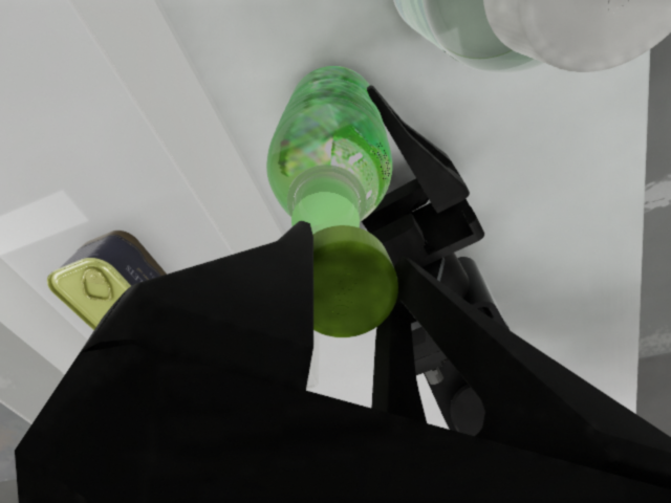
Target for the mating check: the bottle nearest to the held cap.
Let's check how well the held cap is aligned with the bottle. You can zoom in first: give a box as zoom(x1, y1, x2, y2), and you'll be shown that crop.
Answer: zoom(230, 130, 430, 330)
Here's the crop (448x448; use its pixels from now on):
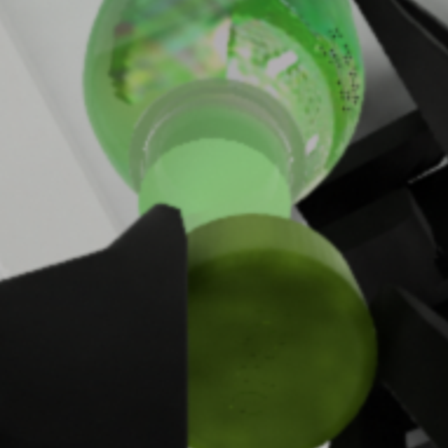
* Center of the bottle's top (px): (214, 208)
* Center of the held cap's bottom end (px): (249, 319)
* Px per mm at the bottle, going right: 6.0
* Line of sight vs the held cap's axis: 26 degrees
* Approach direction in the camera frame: [0.02, -0.57, 0.82]
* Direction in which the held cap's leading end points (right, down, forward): [-0.07, -0.38, 0.92]
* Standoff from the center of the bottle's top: 32.9 mm
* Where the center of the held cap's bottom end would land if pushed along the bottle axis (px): (252, 198)
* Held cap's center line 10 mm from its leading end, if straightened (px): (249, 368)
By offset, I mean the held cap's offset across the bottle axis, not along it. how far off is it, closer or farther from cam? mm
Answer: closer, 2.3 mm
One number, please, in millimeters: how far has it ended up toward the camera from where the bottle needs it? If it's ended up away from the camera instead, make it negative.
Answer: +2.3 mm
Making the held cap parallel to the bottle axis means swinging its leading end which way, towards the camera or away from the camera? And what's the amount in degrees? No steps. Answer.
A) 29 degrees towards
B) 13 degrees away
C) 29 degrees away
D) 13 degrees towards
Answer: D
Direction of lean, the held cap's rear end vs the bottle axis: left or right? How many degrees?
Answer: Right, 5 degrees
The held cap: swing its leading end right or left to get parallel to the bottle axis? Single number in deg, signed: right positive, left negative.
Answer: 5
